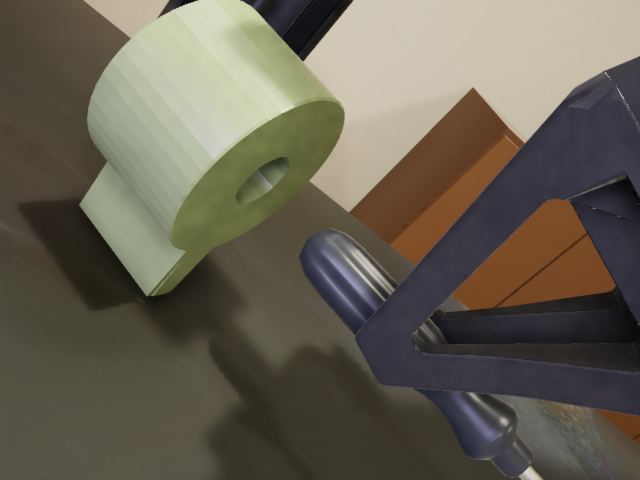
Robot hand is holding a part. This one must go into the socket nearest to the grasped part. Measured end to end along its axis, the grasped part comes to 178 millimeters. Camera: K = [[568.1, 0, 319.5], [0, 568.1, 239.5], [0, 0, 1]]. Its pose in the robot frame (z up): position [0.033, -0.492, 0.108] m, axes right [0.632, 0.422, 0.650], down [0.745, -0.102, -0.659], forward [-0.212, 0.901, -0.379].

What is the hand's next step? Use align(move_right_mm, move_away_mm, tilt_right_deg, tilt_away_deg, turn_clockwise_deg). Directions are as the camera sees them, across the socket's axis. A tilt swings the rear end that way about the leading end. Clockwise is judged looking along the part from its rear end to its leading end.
align(0.1, -5.3, -2, -4, 0)

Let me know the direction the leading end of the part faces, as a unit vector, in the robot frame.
[-1.00, -0.09, -0.01]

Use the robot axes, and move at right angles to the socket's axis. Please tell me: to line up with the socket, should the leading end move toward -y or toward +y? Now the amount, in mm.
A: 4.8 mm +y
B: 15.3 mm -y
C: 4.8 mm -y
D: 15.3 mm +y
C

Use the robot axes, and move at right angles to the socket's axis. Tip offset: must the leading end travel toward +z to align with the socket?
yes

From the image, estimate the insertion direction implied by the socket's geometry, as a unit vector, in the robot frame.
[-1.00, 0.00, 0.00]
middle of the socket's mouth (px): (263, 181)
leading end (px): (310, 238)
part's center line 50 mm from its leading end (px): (437, 376)
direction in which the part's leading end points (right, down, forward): [-0.67, -0.73, 0.13]
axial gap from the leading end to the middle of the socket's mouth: 19.6 mm
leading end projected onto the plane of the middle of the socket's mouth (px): (266, 186)
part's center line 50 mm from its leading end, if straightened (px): (433, 383)
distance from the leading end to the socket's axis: 5.3 mm
